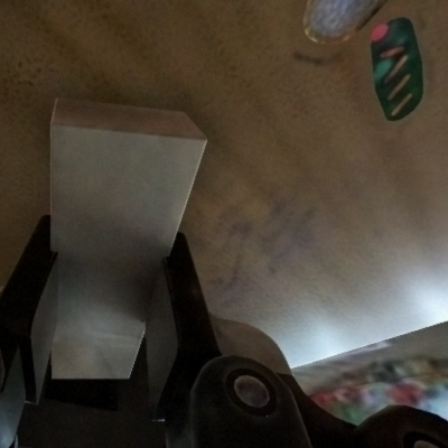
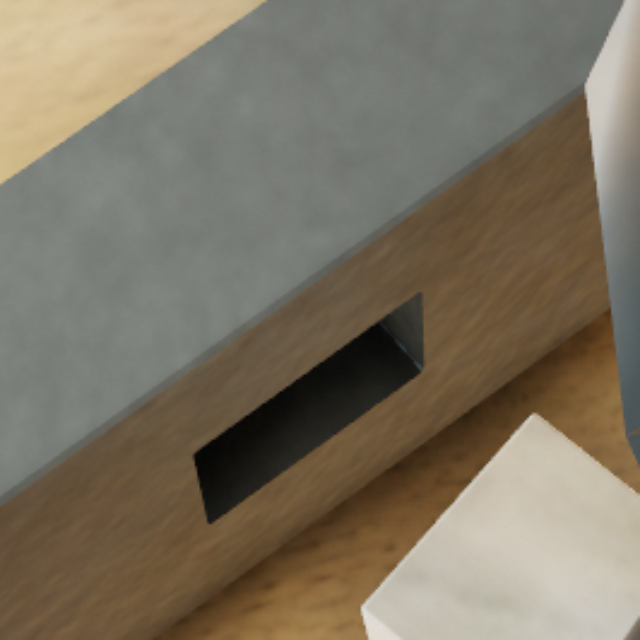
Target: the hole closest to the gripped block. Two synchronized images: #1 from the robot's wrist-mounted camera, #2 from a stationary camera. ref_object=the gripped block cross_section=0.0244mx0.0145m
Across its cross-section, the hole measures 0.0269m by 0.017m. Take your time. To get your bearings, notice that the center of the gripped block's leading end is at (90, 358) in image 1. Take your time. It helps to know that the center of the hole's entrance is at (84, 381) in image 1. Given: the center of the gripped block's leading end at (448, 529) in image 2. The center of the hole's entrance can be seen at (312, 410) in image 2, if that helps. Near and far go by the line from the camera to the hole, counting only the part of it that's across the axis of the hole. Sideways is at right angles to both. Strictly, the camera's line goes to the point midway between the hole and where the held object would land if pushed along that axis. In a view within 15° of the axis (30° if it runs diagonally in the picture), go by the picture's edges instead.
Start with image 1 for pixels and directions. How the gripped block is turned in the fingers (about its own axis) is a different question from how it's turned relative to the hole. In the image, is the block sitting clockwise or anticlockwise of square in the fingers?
anticlockwise
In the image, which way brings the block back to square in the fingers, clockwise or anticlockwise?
clockwise
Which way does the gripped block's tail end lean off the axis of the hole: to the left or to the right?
left
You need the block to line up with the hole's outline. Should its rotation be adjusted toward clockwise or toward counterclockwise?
It should be adjusted toward clockwise.
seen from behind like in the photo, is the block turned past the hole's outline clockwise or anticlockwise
anticlockwise
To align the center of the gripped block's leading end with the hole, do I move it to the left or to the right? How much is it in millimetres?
2.3 mm right
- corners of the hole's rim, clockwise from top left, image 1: (52, 353), (119, 367), (117, 412), (43, 398)
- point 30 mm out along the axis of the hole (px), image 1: (108, 342)
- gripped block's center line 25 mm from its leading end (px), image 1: (97, 309)
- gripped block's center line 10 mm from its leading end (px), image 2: (531, 596)
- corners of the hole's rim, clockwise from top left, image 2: (192, 454), (422, 290), (424, 370), (208, 526)
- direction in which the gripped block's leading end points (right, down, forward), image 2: [-0.73, -0.62, 0.28]
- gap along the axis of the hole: 17.7 mm
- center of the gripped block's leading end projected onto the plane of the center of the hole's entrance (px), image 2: (333, 396)
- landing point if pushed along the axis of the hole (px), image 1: (77, 380)
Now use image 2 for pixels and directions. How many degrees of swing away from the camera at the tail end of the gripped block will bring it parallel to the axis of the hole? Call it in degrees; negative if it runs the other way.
-7
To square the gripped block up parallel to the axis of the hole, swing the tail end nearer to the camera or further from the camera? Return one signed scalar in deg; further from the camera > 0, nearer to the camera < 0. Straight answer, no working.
-7
